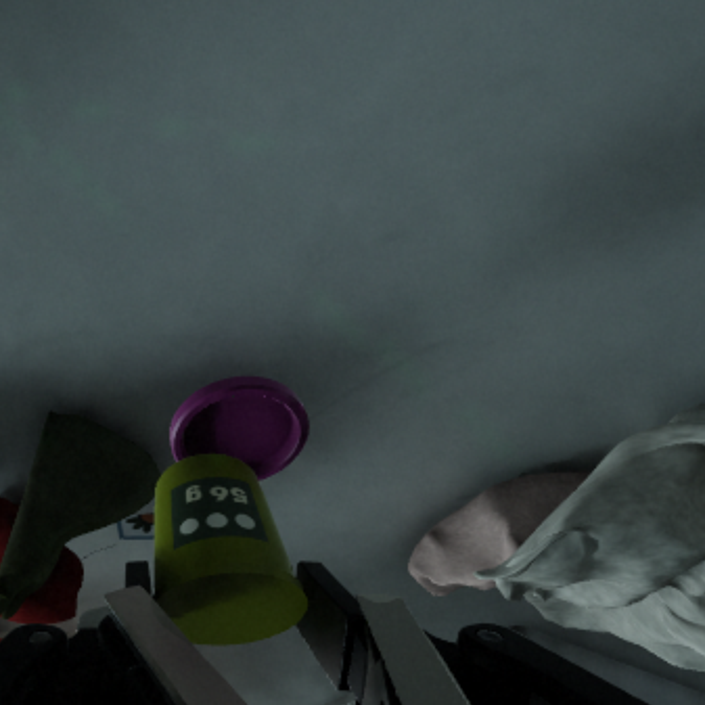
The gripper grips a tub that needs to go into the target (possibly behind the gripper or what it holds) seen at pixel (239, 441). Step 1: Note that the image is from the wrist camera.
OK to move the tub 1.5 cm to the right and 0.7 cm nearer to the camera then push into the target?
Yes. It's already straight, so go ahead.
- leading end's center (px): x=206, y=487
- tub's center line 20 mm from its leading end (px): x=211, y=532
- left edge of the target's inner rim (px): x=182, y=452
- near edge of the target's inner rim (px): x=233, y=397
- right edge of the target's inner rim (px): x=299, y=430
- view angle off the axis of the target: 45°
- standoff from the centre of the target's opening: 1.3 cm
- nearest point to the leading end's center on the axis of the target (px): x=245, y=467
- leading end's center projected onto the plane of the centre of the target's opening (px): x=202, y=461
